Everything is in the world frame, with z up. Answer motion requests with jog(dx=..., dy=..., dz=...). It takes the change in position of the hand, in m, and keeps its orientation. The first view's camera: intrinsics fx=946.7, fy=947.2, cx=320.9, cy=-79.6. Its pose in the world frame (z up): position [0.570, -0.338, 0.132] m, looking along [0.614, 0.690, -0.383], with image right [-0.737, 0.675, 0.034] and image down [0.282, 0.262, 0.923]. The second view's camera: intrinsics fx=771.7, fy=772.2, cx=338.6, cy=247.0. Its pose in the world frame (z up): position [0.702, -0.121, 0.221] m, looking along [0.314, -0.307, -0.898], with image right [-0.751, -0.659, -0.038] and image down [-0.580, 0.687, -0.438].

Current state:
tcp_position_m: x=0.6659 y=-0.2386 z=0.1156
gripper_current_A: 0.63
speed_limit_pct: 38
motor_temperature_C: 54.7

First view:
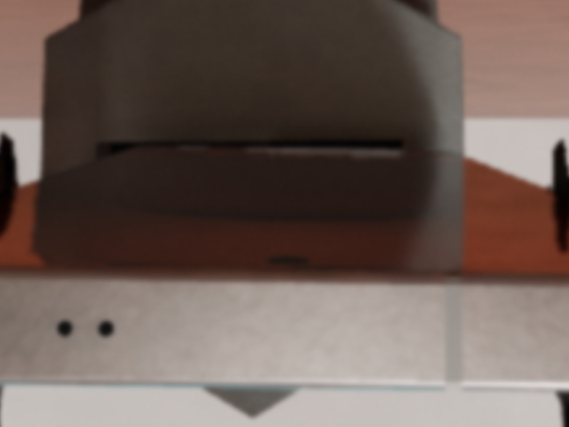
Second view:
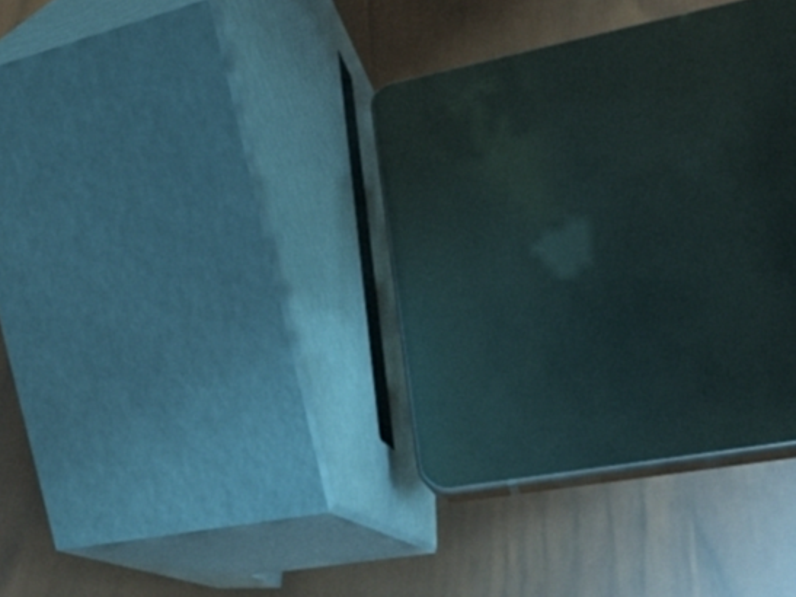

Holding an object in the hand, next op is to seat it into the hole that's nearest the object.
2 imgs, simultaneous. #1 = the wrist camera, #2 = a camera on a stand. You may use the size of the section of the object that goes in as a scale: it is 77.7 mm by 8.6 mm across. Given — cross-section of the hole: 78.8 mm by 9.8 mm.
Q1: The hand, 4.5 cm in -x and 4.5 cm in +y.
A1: jog(dx=-0.0450, dy=0.0450, dz=0.0000)
